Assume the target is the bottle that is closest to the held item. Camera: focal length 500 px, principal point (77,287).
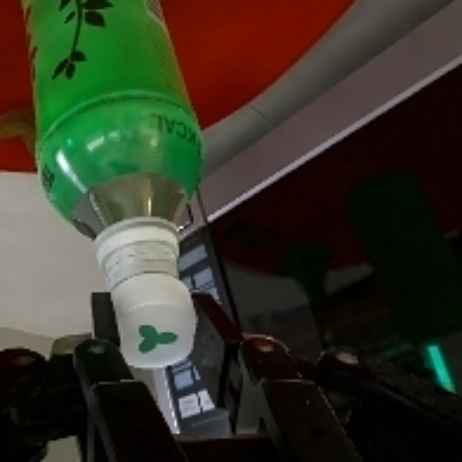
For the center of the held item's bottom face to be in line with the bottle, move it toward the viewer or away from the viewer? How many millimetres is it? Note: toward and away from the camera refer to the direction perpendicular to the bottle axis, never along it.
away, 2 mm
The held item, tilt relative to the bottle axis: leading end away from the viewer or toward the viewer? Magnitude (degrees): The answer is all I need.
away, 27 deg
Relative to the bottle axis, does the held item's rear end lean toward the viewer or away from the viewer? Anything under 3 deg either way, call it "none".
toward
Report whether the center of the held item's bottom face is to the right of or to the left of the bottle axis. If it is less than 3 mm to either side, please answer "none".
none
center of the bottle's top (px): (144,288)
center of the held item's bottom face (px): (148,306)
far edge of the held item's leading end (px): (154,337)
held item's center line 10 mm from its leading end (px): (152,325)
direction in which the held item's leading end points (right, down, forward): [-0.02, -0.61, 0.79]
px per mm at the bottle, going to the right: 2.8
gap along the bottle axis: 8 mm
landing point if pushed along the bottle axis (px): (144,285)
